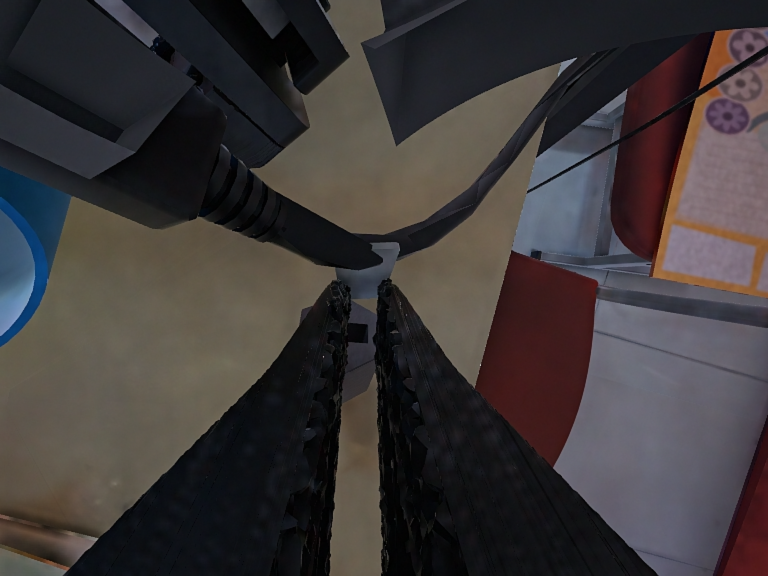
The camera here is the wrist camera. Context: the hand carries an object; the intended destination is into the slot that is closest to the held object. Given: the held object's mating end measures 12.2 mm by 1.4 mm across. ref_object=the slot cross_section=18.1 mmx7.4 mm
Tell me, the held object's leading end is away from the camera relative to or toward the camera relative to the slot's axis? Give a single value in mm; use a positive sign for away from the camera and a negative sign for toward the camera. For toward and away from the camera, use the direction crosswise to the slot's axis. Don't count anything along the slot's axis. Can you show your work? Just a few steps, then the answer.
Leading end at [362, 296], slot at [340, 331]
Gap along the axis ≈ 18.6 mm
Pushed straight in, it lands at [353, 331]
Its miss has a component of 2.1 px away from the camera
Scale that way ≈ 2.62 px/mm
Offset = 2.1 / 2.62 = 0.8 mm
=> 0.8
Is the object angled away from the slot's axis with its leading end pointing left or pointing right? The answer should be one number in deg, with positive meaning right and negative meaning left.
3
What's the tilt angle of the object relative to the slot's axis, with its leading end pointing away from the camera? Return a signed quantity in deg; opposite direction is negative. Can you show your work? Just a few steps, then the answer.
If it were straight, the object would be seen about 40° from end-on
It's seen about 17° from end-on
Its rear end leans 40 - 17 = 23° toward the camera, so its leading end points away from the camera
=> 23
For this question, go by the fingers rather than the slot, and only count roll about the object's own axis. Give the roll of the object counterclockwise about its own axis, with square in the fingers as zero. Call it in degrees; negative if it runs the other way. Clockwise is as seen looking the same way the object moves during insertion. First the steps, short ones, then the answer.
Across its leading end, its midline runs from [340, 297] to [382, 295]
Square in the fingers, that would run from [340, 296] to [382, 297]
So it's rolled about 5° counterclockwise
=> 5
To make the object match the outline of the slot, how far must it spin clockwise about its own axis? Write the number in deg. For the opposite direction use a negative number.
6
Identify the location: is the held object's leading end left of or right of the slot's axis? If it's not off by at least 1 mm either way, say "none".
right
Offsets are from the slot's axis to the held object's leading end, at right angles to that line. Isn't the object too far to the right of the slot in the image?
Yes
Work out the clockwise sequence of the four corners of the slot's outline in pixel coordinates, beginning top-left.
[313, 319], [368, 324], [368, 343], [310, 339]
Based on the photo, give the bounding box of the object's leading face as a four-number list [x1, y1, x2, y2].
[340, 293, 383, 300]
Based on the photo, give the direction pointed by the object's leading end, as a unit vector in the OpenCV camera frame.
[-0.10, 0.32, 0.94]
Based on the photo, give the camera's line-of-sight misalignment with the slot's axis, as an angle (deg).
32
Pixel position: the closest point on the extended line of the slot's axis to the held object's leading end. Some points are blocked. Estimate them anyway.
[347, 295]
